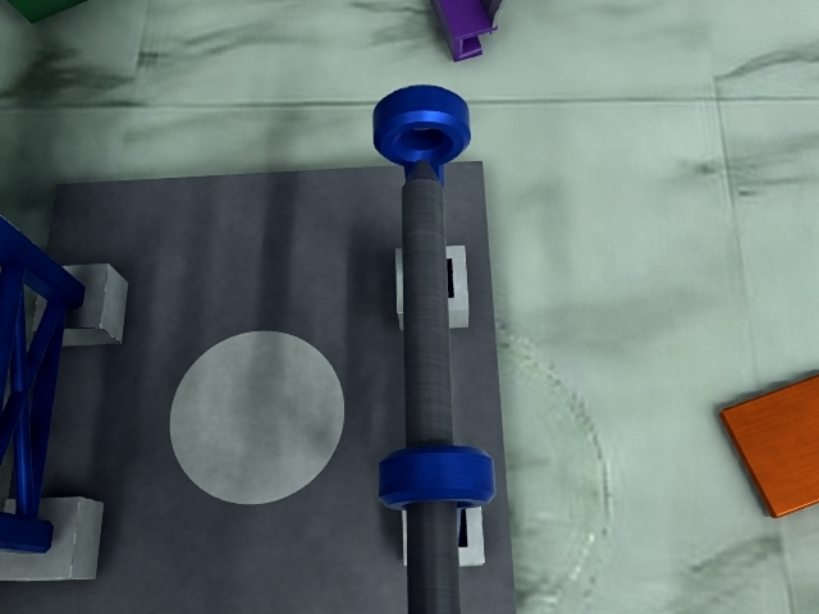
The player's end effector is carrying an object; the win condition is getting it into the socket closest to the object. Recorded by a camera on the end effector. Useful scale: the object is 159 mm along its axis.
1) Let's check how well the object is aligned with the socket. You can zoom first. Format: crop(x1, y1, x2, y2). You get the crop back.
crop(310, 80, 490, 260)
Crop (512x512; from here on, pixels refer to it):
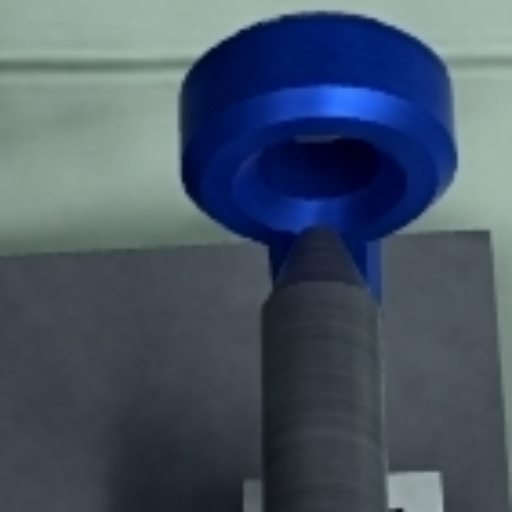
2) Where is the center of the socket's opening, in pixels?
[319, 186]
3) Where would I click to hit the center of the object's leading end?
[317, 235]
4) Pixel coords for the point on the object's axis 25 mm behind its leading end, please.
[324, 454]
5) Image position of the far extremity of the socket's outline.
[321, 231]
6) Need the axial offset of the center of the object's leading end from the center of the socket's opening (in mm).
4.1 mm
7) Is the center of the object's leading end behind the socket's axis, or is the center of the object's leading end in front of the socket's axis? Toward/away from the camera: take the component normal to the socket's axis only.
behind
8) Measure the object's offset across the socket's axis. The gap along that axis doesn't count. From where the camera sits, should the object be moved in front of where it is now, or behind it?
in front
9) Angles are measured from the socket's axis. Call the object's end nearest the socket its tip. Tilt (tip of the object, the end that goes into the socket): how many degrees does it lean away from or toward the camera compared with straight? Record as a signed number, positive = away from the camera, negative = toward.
3°
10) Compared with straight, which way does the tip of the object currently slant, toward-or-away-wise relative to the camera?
Away from the camera
